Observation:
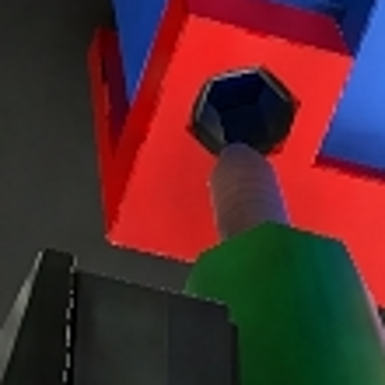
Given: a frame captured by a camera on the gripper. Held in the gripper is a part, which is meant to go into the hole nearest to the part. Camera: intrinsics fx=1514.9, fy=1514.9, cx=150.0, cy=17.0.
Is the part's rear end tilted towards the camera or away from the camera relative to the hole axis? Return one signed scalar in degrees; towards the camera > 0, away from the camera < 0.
+1
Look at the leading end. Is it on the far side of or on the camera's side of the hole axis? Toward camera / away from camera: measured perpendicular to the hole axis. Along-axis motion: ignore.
far side
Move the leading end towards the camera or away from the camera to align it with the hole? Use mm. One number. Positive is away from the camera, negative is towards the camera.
-2.9
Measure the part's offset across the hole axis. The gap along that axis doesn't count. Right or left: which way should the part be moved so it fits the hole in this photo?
right
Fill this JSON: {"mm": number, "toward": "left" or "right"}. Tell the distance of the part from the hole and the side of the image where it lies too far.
{"mm": 1.7, "toward": "left"}
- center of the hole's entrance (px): (243, 115)
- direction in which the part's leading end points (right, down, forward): [-0.06, -0.38, 0.92]
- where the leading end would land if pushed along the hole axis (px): (234, 147)
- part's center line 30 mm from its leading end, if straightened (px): (291, 351)
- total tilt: 1 deg
